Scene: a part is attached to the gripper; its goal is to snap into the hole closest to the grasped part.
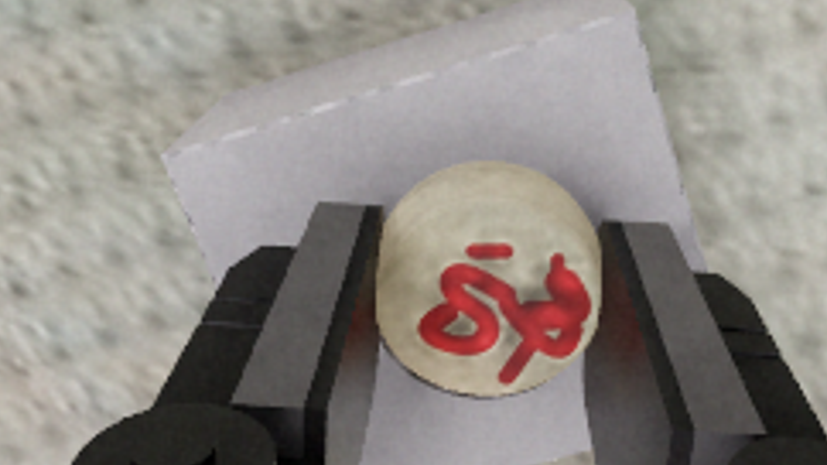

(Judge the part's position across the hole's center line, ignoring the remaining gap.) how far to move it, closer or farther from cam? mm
farther, 6 mm
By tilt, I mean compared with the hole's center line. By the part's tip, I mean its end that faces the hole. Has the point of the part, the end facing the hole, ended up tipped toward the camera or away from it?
Toward the camera
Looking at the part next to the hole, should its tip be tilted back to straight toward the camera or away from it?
Its tip should be tilted back away from the camera.
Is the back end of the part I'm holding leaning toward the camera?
No.
